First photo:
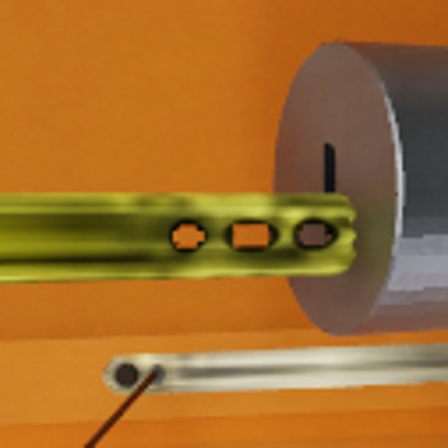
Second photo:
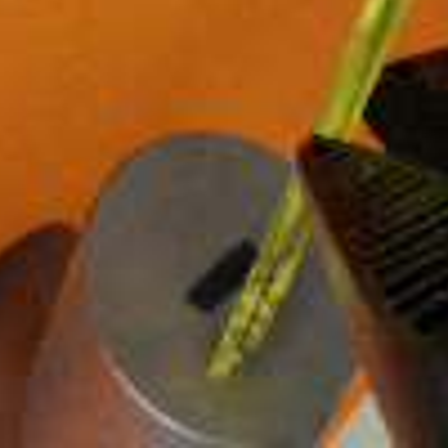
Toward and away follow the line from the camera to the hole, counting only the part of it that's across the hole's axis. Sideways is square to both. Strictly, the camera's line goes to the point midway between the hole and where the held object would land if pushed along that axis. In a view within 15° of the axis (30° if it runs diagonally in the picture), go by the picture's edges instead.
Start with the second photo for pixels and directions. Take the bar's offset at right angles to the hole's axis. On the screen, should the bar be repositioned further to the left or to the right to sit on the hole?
It should be repositioned further to the left.

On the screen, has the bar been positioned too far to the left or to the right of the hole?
It has been positioned too far to the right.

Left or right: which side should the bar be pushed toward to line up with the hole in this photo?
left

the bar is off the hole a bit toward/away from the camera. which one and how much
toward, 10.7 mm

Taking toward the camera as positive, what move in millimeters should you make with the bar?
-10.7 mm
